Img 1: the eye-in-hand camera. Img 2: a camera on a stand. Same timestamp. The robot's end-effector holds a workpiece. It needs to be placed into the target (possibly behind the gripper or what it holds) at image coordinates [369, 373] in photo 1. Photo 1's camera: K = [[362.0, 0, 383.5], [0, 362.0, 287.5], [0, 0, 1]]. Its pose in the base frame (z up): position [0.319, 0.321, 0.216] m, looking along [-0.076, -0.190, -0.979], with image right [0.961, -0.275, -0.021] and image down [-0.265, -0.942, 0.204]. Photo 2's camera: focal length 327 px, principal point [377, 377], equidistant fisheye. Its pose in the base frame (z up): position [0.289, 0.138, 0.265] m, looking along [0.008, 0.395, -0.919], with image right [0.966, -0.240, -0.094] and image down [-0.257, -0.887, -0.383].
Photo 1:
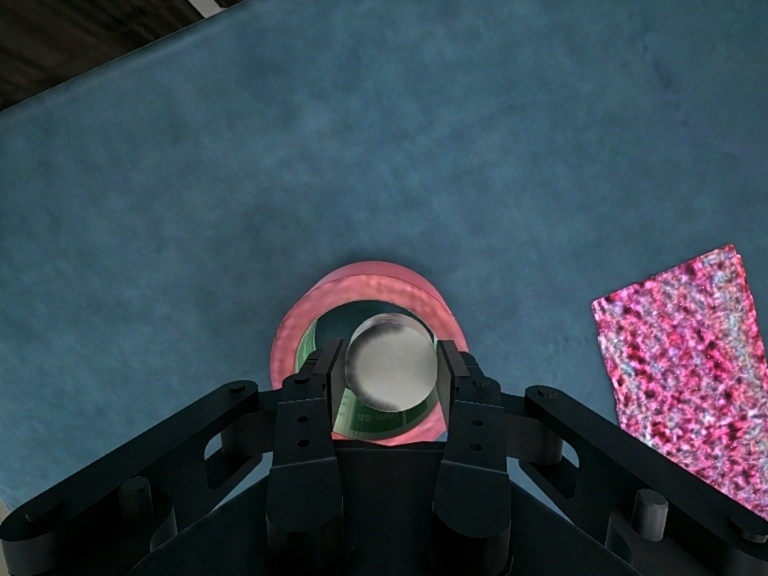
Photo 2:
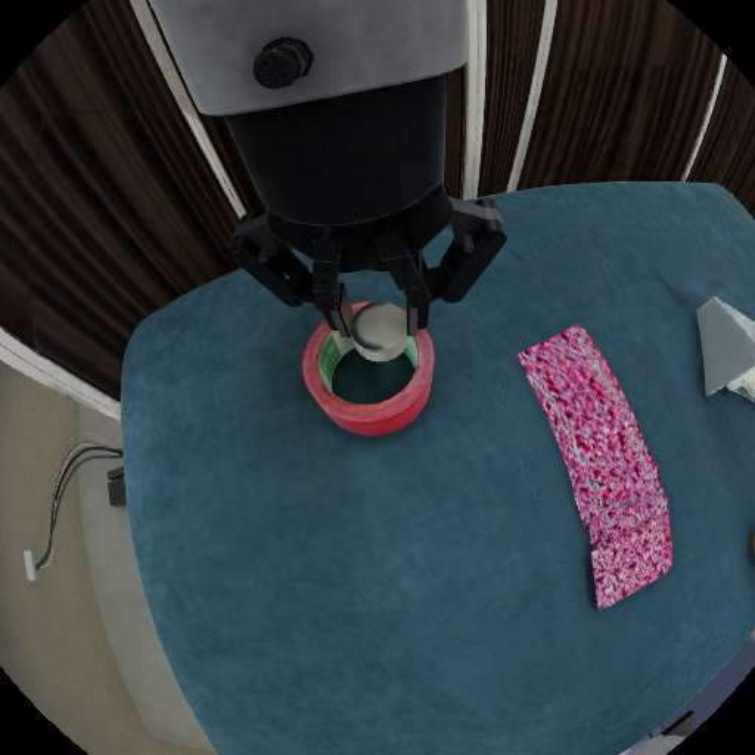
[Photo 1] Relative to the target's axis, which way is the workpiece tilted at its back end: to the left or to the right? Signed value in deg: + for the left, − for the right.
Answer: +0.2

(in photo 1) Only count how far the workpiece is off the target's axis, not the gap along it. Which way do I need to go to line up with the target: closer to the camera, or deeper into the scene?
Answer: Deeper into the scene.

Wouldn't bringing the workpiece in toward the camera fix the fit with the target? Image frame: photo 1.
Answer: No

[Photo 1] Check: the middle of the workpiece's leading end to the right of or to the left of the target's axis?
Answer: Right

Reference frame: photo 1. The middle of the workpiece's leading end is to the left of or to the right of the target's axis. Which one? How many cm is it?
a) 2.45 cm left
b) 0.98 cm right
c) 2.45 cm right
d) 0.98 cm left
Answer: b
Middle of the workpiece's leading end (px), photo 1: [391, 353]
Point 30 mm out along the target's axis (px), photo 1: [365, 404]
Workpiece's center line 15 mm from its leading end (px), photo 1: [391, 366]
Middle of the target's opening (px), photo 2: [366, 355]
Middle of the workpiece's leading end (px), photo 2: [381, 337]
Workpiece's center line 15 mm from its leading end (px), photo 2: [379, 326]
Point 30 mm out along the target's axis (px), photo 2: [361, 335]
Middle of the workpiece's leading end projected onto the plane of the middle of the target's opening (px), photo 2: [381, 340]
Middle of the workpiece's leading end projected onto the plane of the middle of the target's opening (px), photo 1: [391, 349]

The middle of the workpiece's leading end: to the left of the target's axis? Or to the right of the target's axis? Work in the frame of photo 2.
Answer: Right
